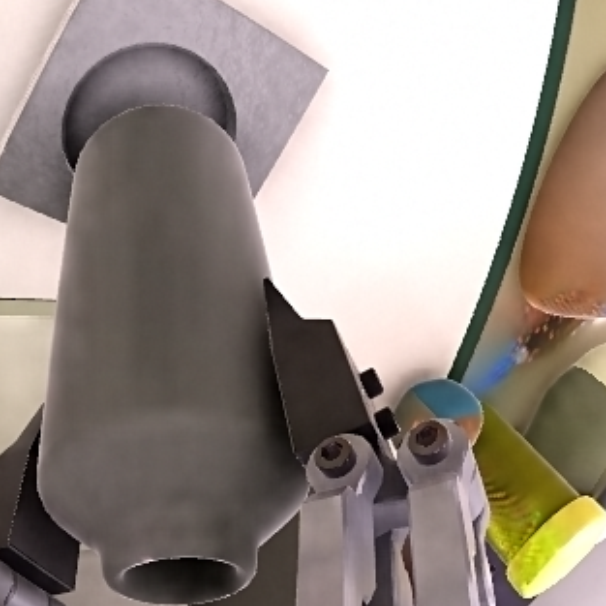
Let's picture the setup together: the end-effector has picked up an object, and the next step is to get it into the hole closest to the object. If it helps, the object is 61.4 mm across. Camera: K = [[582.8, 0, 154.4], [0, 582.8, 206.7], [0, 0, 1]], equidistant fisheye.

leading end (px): x=159, y=182
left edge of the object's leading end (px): x=75, y=180
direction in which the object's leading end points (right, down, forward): [-0.02, -0.51, 0.86]
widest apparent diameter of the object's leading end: 167 px
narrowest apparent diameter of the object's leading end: 147 px

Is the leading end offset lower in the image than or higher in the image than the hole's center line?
lower

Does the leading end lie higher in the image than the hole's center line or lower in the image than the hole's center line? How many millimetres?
16.2 mm lower
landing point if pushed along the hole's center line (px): x=154, y=173
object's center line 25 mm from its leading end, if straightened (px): x=177, y=207
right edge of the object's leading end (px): x=243, y=184
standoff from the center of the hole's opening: 9.7 mm

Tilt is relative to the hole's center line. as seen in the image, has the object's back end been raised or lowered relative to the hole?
it's been lowered.

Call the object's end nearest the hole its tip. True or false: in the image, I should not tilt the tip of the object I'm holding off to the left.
False

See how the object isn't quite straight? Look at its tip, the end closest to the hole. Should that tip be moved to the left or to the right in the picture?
Left
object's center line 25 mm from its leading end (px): x=161, y=218
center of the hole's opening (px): x=151, y=132
